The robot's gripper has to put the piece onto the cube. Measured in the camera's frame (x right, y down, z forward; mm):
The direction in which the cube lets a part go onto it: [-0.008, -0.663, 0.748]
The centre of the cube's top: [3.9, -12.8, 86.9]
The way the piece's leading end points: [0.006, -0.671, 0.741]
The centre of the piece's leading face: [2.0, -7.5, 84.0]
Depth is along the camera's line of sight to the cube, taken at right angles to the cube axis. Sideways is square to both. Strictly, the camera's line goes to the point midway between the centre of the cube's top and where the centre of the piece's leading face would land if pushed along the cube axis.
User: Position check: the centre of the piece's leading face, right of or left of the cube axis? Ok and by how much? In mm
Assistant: 2.1 mm left
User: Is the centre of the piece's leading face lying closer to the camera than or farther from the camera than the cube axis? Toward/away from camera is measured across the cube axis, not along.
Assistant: Farther
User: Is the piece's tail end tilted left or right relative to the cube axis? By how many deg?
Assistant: 0.8 deg left
